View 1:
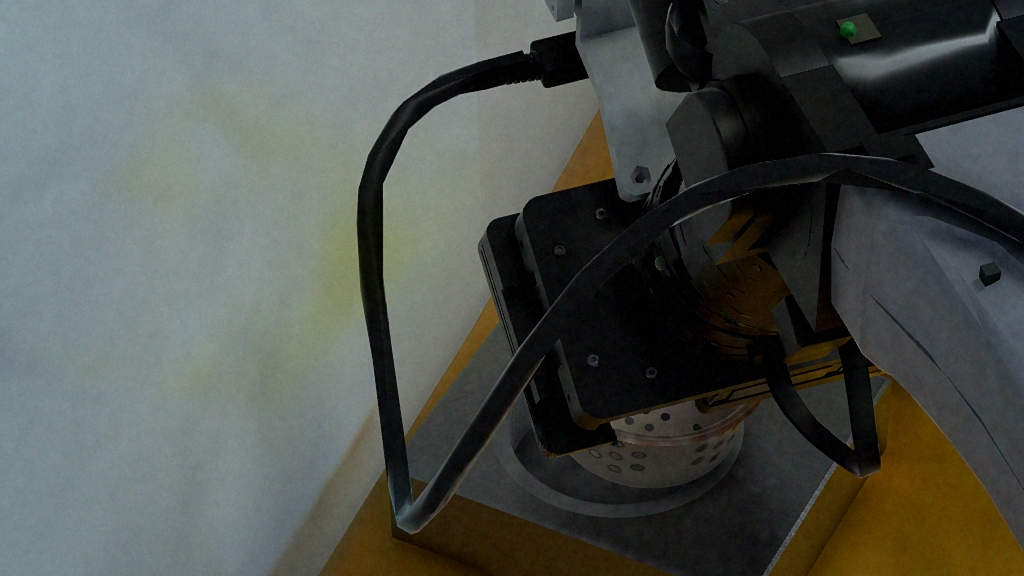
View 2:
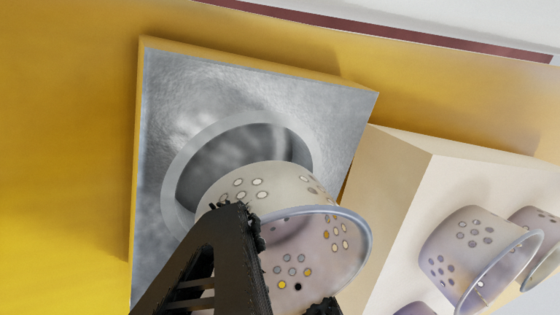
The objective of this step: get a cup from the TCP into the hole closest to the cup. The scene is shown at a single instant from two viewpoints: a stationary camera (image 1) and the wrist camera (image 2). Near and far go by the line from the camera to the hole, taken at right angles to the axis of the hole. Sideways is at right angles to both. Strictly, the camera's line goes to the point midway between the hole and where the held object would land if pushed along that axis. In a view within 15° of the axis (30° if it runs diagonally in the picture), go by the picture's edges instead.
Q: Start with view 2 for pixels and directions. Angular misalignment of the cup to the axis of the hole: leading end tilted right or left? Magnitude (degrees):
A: right, 10°
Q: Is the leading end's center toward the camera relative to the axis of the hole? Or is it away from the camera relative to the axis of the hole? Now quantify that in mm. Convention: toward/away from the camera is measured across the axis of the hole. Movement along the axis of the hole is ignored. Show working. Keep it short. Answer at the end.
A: View 2: leading end at [260, 209], hole at [251, 190]
View 1: leading end at [645, 411], hole at [616, 425]
Let g be the gap along the axis, d the offset away from view 2's camera, and s the offset to the right in view 2
s ≈ -0.9 mm
In view 2 it looks 9.9 mm out along the axis: 0.66 g + 0.75 d = 9.9
In view 1 it looks 8.7 mm across the axis (right is positive): 0.98 d - 0.2 s = 8.7
Solving: g = 5.1 mm, d = 8.7 mm
So: away, 8.7 mm
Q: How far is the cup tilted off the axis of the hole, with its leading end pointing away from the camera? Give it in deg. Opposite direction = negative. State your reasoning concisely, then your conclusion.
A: Leading end at [260, 209]
30 mm back along its center line: [279, 264]
If it were straight, that would be at [290, 256]
The difference has a component of 1.7 px away from the camera
At about 1.48 px/mm, that's 1.7 / 1.48 = 1.1 mm
Its back end leans asin(1.1 / 30) = 2° that way, so its leading end points toward the camera
So: -2
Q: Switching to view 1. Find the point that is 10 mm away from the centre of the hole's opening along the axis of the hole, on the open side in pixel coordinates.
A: [617, 402]
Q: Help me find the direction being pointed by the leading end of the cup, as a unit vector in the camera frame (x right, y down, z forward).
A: [-0.05, 0.60, 0.80]
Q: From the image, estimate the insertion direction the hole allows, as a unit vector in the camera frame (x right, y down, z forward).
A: [0.02, 0.73, 0.68]
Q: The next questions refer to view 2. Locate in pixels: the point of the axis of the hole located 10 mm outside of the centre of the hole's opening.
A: [259, 203]
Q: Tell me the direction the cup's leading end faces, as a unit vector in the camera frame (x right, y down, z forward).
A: [-0.30, -0.58, 0.76]
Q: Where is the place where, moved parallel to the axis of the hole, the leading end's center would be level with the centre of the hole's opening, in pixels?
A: [256, 202]
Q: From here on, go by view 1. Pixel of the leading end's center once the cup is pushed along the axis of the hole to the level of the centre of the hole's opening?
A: [645, 423]
